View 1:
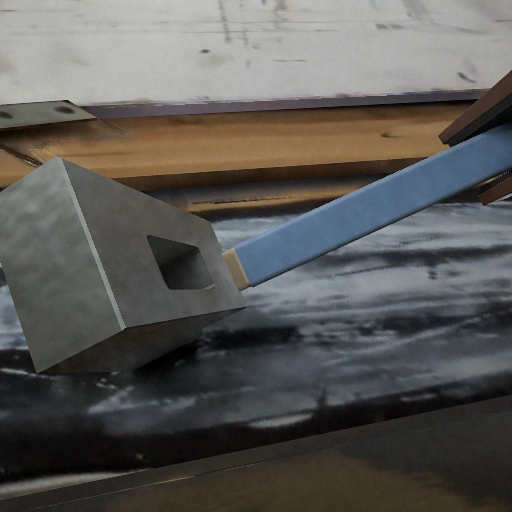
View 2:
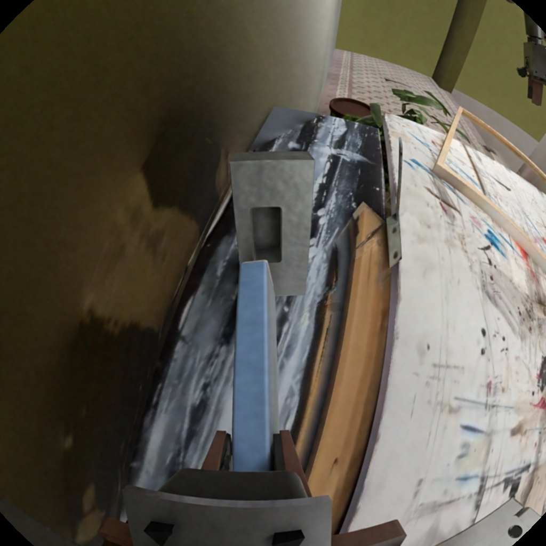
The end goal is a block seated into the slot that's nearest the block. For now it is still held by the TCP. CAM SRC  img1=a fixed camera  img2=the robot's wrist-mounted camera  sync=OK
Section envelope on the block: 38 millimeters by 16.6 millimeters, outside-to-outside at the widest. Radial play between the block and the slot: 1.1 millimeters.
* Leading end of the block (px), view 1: (232, 273)
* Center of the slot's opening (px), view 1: (185, 265)
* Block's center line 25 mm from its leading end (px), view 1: (288, 247)
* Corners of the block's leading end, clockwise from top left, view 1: (221, 253), (227, 258), (241, 289), (238, 292)
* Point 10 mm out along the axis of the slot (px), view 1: (209, 252)
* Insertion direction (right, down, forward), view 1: [-0.87, 0.45, 0.20]
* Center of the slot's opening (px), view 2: (266, 236)
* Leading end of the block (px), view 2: (258, 274)
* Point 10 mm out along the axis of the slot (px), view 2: (266, 245)
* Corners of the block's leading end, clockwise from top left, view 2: (241, 260), (266, 257), (273, 287), (251, 289)
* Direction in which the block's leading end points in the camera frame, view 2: [-0.02, -0.79, 0.61]
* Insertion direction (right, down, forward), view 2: [-0.02, -0.63, 0.78]
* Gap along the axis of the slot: 7.5 mm
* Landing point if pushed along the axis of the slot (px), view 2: (258, 267)
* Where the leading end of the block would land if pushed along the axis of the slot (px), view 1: (216, 281)
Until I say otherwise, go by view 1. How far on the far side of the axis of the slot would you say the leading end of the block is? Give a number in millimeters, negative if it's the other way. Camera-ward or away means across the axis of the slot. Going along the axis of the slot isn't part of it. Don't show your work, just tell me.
22.3
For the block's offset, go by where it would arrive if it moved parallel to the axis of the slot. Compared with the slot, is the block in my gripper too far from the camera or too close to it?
It's too far from the camera.
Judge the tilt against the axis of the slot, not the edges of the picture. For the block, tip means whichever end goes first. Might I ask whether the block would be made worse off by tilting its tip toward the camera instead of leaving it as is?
Yes
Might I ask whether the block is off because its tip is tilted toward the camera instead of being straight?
Yes
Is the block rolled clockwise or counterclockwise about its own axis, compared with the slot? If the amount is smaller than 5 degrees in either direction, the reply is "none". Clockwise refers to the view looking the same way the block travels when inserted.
Counterclockwise
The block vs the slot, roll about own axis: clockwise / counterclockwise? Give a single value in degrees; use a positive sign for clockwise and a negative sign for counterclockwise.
-7
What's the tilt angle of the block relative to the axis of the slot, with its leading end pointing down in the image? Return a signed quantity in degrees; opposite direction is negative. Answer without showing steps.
-3
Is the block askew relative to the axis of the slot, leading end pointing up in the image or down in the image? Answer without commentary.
Up
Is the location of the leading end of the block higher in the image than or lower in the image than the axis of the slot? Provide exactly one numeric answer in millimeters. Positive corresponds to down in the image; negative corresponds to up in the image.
10.9
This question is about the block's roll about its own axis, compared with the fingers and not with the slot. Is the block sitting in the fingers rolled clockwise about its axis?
No
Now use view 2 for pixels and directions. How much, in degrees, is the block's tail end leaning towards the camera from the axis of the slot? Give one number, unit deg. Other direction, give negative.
-13
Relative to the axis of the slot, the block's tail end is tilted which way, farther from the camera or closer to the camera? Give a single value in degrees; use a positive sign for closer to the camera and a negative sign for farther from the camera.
-13
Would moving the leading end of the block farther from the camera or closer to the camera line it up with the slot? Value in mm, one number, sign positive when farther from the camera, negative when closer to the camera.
-24.3
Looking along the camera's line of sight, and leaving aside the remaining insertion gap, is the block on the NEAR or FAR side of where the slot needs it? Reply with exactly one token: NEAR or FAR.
FAR
